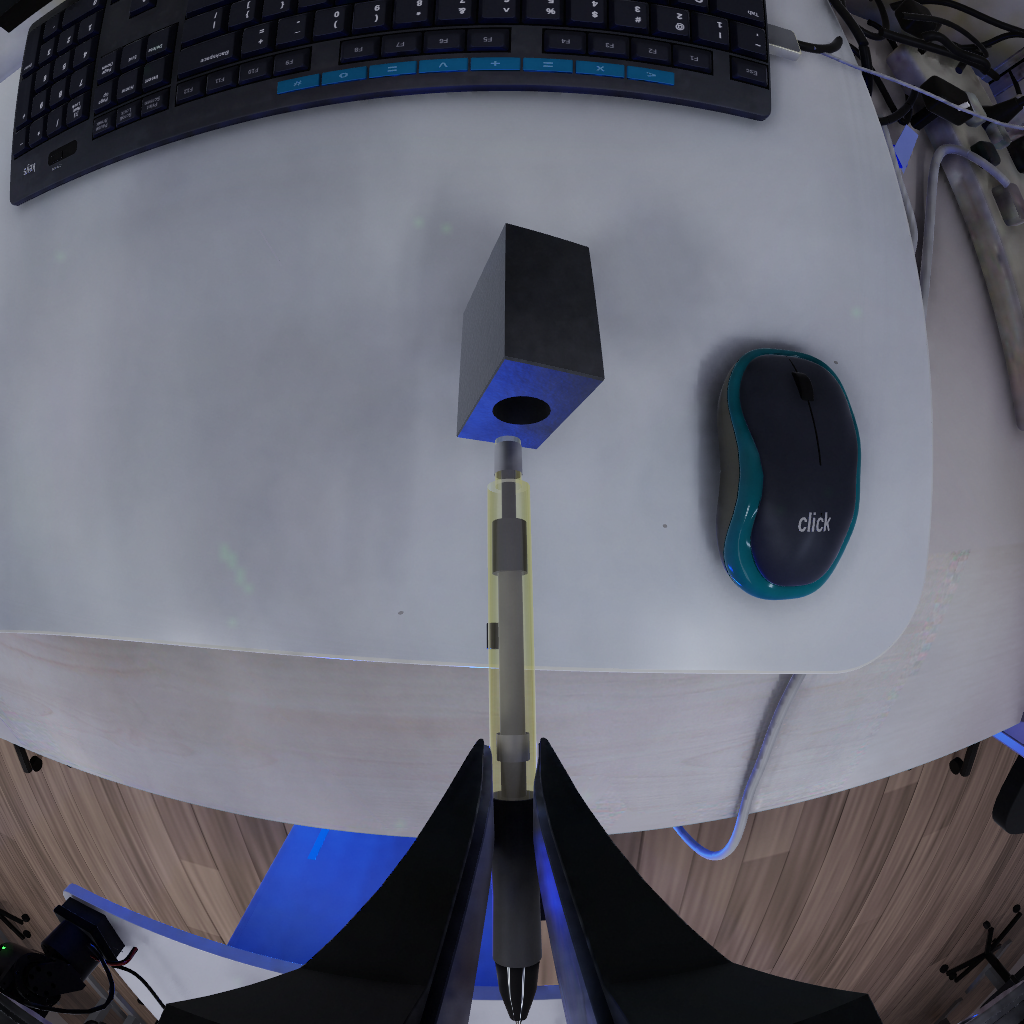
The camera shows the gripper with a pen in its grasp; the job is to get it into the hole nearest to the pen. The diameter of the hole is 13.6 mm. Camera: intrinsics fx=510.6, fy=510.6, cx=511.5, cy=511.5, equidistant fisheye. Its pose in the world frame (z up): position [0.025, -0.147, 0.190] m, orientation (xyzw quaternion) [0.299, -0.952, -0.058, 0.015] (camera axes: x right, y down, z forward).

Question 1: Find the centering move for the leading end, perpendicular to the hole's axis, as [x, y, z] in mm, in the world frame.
[-2.1, -2.7, 2.2]

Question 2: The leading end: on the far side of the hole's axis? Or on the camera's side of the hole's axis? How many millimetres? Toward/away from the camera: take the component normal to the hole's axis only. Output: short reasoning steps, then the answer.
Leading end at x=507, y=441, hole at x=521, y=411
Gap along the axis ≈ 6.7 mm
Pushed straight in, it lands at x=507, y=416
Its miss has a component of 5.0 px away from the camera
Scale that way ≈ 2.05 px/mm
Offset = 5.0 / 2.05 = 2.4 mm
Answer: Far side, 2.4 mm

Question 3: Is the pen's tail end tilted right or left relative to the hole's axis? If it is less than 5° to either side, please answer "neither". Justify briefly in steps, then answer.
Leading end at x=507, y=441
50 mm back along its center line: x=511, y=662
If it were straight, that would be at x=507, y=662
The difference has a component of 3.9 px right
At about 4.84 px/mm, that's 3.9 / 4.84 = 0.8 mm
Its tail end leans asin(0.8 / 50) = 1° that way, so its leading end points left
Answer: neither

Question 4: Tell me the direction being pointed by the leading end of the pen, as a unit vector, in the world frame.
[0.53, -0.73, -0.42]

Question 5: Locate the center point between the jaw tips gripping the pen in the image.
x=513, y=756

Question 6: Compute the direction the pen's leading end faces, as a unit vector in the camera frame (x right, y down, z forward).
[-0.02, -0.95, 0.31]
